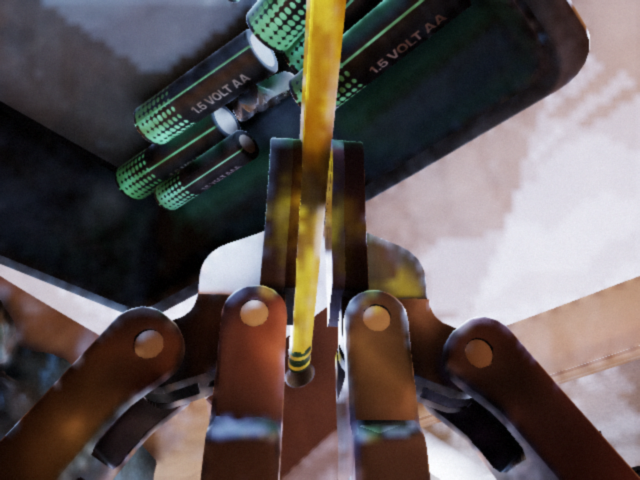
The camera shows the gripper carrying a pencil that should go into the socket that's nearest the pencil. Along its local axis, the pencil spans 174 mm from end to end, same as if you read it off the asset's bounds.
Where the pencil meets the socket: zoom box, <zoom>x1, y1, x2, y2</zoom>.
<zoom>250, 320, 370, 440</zoom>
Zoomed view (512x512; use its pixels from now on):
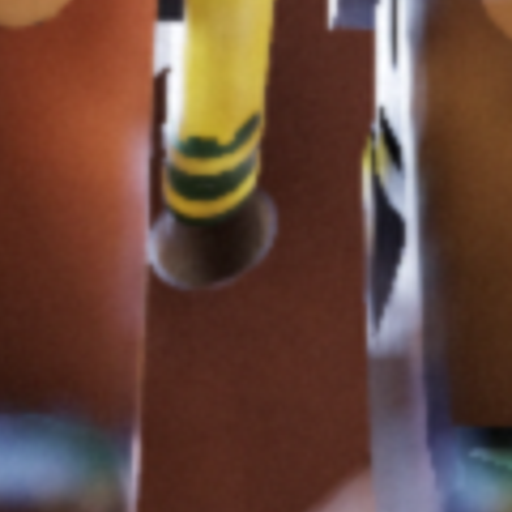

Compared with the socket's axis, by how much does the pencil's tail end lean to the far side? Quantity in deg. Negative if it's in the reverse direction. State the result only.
-3

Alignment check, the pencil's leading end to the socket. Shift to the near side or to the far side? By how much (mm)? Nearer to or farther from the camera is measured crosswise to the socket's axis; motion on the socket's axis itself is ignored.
Far side, 2 mm

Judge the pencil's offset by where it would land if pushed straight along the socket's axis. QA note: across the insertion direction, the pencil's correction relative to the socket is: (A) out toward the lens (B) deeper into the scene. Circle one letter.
B
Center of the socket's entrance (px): [213, 233]
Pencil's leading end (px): [212, 196]
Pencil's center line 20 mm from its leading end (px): [222, 62]
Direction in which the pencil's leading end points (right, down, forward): [-0.06, 0.66, 0.75]
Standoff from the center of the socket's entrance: 9 mm
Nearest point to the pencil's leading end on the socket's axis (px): [216, 176]
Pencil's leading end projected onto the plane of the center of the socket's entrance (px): [209, 252]
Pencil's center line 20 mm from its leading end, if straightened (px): [221, 52]
